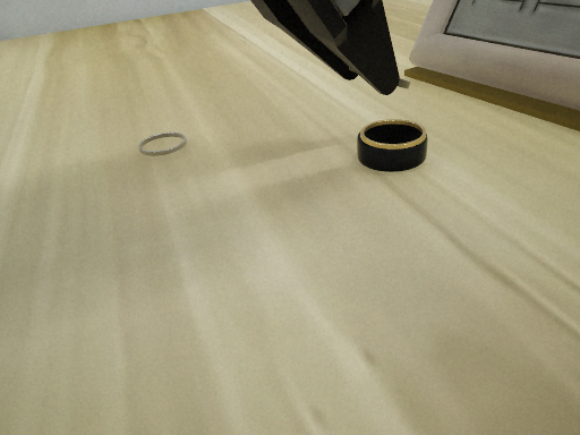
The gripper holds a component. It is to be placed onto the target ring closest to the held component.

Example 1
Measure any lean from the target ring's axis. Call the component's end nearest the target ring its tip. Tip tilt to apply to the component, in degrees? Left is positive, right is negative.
-20°
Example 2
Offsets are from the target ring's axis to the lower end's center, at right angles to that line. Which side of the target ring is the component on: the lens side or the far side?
the far side
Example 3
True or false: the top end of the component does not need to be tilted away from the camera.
True
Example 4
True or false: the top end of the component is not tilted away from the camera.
False
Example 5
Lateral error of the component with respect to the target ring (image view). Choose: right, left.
Left
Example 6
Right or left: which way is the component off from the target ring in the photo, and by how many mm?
Left, 5 mm
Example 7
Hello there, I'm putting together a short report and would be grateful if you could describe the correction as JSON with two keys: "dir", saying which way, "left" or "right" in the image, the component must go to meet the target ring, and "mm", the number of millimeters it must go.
{"dir": "right", "mm": 5}
